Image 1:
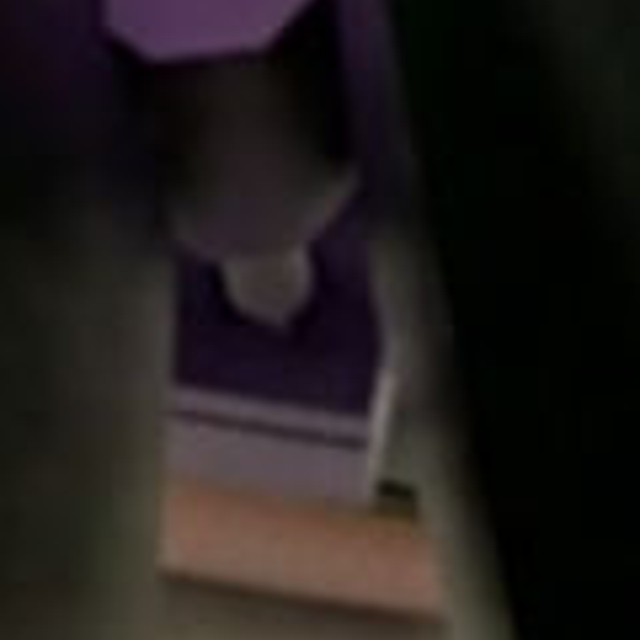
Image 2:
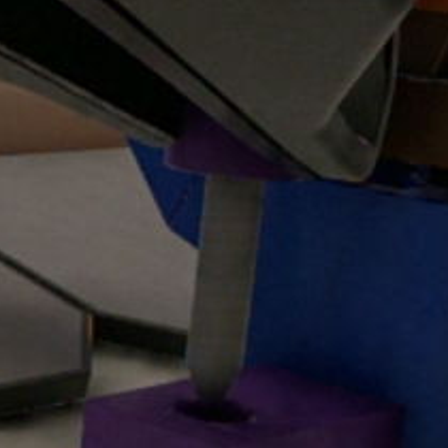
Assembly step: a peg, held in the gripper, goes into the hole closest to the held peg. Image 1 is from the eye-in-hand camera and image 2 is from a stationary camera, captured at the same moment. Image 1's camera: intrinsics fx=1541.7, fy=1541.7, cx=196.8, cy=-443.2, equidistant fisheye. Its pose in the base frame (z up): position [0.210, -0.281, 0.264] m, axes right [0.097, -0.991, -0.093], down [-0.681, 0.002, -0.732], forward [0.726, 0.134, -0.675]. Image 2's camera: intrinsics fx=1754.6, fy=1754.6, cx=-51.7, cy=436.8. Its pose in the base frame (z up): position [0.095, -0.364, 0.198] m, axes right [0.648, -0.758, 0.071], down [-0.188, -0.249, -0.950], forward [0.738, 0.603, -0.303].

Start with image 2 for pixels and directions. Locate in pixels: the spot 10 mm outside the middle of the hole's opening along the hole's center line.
(225, 319)
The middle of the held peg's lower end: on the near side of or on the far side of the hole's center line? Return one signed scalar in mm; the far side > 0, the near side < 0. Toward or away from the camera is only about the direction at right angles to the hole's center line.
-2.3
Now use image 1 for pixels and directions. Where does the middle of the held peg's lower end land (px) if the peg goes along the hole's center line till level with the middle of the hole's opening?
(275, 310)
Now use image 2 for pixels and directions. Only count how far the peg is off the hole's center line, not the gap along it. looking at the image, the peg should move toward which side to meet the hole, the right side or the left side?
the right side
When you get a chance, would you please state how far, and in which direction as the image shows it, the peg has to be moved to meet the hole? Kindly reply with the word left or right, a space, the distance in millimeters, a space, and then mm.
right 0.6 mm
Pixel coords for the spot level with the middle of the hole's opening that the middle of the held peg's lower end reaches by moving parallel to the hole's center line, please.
(207, 414)
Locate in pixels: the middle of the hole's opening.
(214, 409)
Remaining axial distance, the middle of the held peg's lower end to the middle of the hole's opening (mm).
1.7 mm
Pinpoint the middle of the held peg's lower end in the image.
(209, 399)
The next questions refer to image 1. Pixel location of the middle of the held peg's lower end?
(274, 303)
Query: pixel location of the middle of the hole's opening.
(269, 284)
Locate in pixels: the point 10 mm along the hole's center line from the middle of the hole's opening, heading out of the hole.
(262, 238)
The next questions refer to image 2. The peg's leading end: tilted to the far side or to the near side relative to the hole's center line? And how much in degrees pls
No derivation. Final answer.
4 deg to the near side
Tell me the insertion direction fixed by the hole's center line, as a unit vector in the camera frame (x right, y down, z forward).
[-0.07, 0.95, 0.30]
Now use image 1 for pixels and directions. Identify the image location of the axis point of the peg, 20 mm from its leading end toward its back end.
(250, 191)
